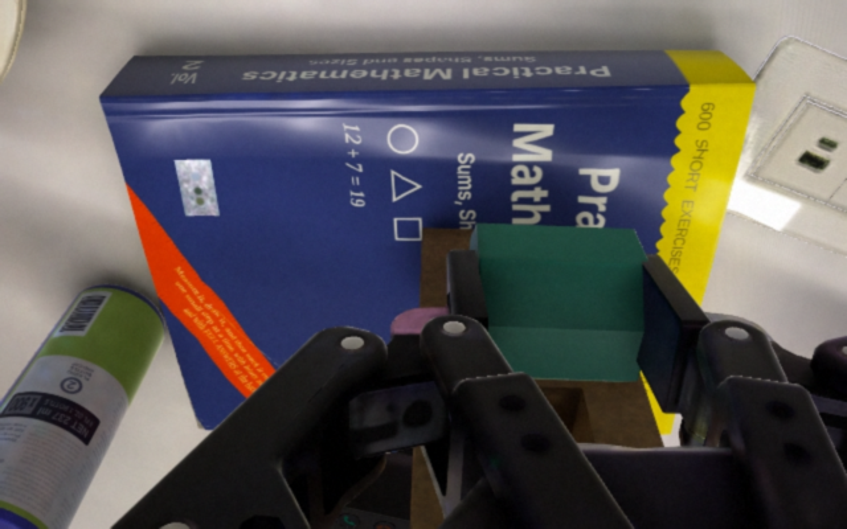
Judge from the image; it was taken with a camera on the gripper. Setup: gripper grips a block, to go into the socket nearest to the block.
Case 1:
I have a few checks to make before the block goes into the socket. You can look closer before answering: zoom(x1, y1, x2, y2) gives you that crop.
zoom(350, 109, 770, 529)
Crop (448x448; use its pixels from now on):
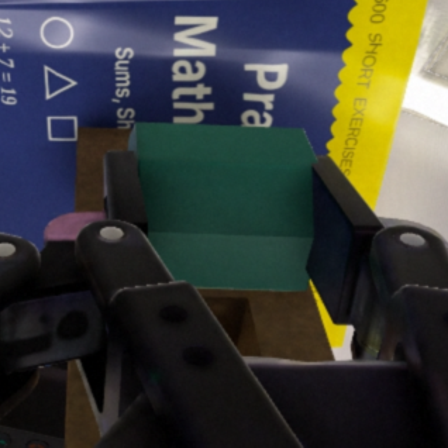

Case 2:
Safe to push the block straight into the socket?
Not yet. Shift the block 1.8 mm to the left and 9.3 mm nearer to the camera. Then guide it straight in.

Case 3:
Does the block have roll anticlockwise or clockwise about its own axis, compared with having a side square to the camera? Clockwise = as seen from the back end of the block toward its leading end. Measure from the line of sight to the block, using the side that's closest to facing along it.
anticlockwise

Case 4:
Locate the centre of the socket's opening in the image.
[181, 350]

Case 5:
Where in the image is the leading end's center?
[202, 266]

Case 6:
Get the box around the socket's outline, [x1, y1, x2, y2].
[101, 293, 275, 418]

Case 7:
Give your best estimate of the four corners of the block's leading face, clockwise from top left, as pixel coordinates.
[122, 240], [272, 245], [288, 295], [125, 289]

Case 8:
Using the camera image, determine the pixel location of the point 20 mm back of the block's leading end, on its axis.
[213, 205]

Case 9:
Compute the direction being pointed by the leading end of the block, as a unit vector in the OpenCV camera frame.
[-0.04, 0.82, 0.57]

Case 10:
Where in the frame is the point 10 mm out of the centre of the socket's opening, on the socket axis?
[185, 324]

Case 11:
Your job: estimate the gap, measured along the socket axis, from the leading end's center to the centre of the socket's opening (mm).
22.2

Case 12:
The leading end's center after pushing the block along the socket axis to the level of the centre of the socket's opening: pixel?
[192, 326]

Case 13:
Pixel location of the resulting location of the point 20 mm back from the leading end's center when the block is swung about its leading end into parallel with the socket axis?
[212, 205]

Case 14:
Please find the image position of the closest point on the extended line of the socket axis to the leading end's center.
[190, 290]
